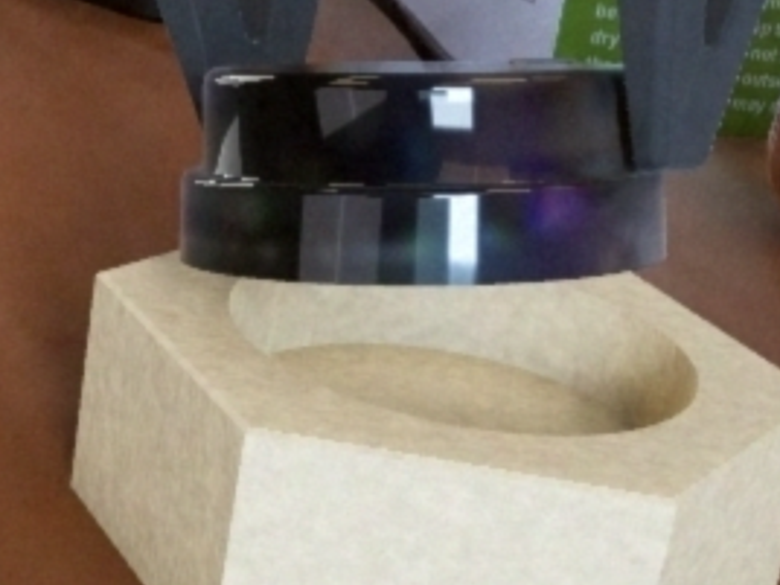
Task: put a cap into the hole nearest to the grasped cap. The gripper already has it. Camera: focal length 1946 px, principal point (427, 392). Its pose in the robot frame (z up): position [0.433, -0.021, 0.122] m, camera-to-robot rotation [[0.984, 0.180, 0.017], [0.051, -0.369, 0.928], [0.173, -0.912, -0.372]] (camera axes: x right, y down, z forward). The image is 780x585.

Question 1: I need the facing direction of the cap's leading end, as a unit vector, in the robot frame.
[0.18, -0.18, -0.97]
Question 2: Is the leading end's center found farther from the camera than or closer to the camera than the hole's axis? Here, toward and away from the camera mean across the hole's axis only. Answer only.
Closer
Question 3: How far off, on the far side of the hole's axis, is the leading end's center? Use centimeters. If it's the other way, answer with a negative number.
-0.8
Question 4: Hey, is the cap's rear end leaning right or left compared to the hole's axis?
Left
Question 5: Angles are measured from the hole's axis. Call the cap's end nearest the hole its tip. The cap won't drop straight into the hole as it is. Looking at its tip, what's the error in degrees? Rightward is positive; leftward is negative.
+11°
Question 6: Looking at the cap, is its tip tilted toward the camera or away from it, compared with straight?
toward
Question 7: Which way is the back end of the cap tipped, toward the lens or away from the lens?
Away from the lens
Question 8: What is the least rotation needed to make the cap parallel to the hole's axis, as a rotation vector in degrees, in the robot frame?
[11, 11, 0]
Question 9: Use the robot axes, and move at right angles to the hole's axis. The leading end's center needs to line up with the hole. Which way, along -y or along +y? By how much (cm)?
+y, 0.8 cm
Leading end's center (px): (423, 253)
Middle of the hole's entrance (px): (465, 334)
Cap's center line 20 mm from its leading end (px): (422, 95)
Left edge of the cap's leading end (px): (182, 253)
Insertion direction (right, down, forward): [-0.17, 0.91, 0.37]
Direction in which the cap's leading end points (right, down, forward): [0.00, 0.98, 0.19]
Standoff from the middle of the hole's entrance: 1.3 cm
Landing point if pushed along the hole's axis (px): (406, 343)
